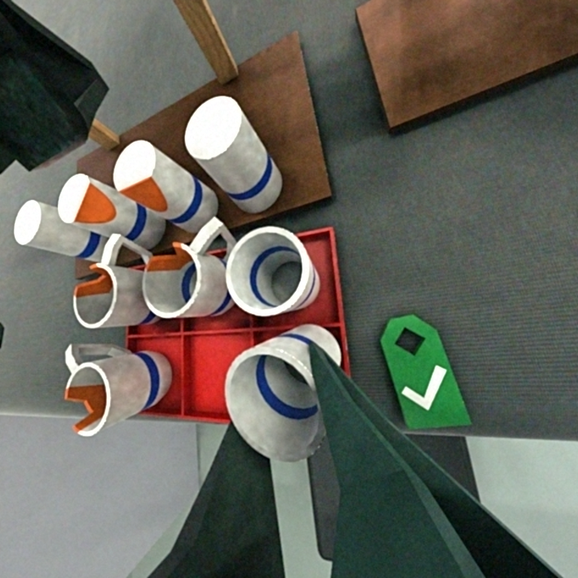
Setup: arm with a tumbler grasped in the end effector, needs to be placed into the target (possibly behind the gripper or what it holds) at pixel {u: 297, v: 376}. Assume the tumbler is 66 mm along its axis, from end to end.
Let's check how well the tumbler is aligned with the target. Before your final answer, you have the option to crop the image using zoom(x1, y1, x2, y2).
zoom(160, 170, 470, 480)
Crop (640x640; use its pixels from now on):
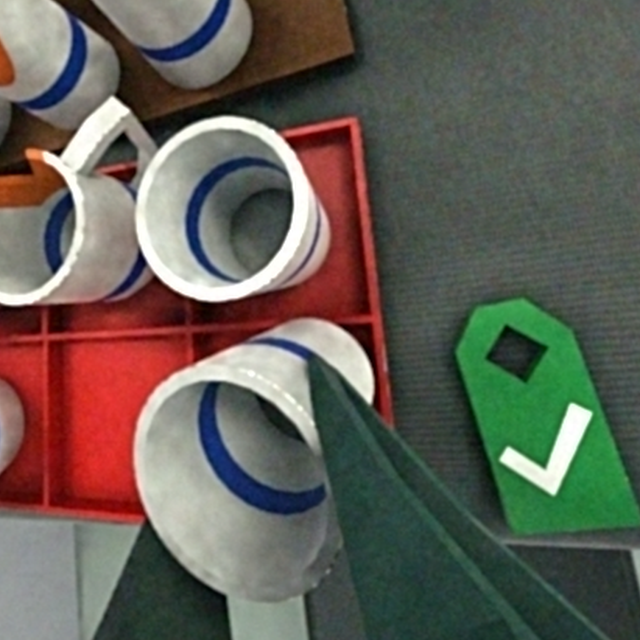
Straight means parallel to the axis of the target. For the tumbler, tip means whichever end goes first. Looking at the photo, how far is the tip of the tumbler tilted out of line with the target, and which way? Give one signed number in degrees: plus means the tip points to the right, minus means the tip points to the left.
6°
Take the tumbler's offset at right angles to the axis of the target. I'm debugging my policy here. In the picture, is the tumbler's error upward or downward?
Upward
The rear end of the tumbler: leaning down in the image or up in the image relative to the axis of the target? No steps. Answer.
Down
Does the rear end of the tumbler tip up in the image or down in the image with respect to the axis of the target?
Down
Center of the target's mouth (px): x=283, y=425
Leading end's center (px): x=312, y=377
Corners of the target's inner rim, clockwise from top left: x=191, y=332, x=372, y=322, x=396, y=541, x=201, y=521
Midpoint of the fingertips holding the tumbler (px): x=254, y=415
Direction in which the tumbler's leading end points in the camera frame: [0.39, -0.04, 0.92]
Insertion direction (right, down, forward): [0.30, 0.10, 0.95]
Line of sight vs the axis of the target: 24°
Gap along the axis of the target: 5.5 mm
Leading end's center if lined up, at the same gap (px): x=279, y=430
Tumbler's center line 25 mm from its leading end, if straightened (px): x=297, y=394
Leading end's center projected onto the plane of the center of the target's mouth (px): x=315, y=374
